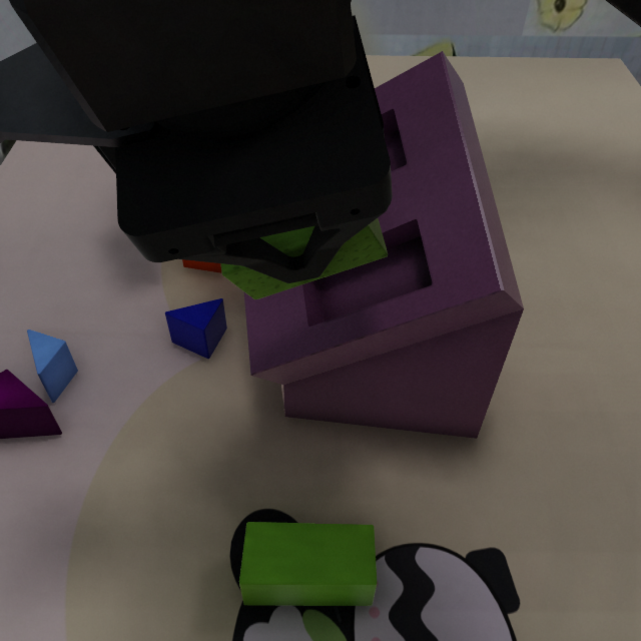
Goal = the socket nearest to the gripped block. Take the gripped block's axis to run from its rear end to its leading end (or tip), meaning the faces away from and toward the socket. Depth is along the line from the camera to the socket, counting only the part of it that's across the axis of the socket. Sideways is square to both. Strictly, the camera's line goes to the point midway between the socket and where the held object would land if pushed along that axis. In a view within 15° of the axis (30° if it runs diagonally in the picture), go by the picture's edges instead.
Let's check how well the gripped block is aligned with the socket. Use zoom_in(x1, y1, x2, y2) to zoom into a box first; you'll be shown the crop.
zoom_in(190, 130, 460, 400)
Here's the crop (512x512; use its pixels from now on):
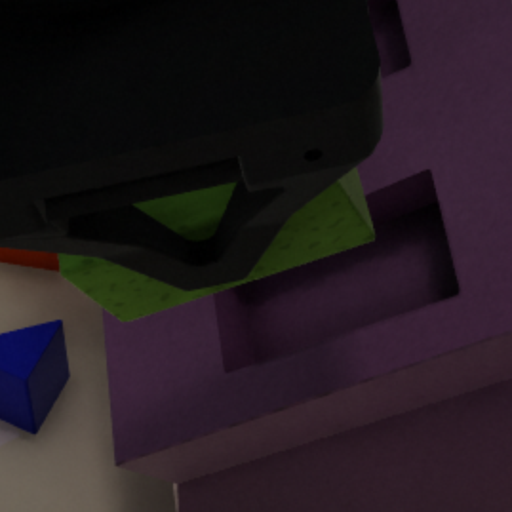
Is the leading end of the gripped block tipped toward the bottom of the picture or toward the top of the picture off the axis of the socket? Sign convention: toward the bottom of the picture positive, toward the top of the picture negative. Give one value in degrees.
9
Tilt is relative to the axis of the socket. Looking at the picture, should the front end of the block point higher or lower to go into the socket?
higher
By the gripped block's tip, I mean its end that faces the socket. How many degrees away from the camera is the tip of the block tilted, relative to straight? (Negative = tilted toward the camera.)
6°
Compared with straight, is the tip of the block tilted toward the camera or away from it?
The tip is tilted 6° away from the camera.
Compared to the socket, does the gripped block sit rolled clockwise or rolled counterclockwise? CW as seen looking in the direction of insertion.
Counterclockwise
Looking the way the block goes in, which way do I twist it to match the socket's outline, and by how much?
Clockwise, 3°
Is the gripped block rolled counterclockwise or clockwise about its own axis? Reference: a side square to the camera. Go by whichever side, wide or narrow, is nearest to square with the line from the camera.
Clockwise
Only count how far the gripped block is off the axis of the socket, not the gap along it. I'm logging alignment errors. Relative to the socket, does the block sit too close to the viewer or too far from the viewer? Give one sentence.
It sits too close to the viewer.
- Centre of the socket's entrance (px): [325, 276]
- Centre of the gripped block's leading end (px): [234, 231]
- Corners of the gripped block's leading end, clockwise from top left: [107, 222], [350, 130], [377, 240], [121, 329]
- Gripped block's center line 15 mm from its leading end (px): [207, 201]
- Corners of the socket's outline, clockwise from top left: [209, 260], [433, 166], [460, 293], [223, 378]
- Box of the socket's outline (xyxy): [209, 166, 460, 378]
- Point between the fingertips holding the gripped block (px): [204, 218]
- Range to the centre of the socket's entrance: 29.7 cm
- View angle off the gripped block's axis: 35°
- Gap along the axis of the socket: 40.7 mm
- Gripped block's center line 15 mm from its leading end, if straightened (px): [195, 207]
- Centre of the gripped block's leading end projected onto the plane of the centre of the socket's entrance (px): [325, 287]
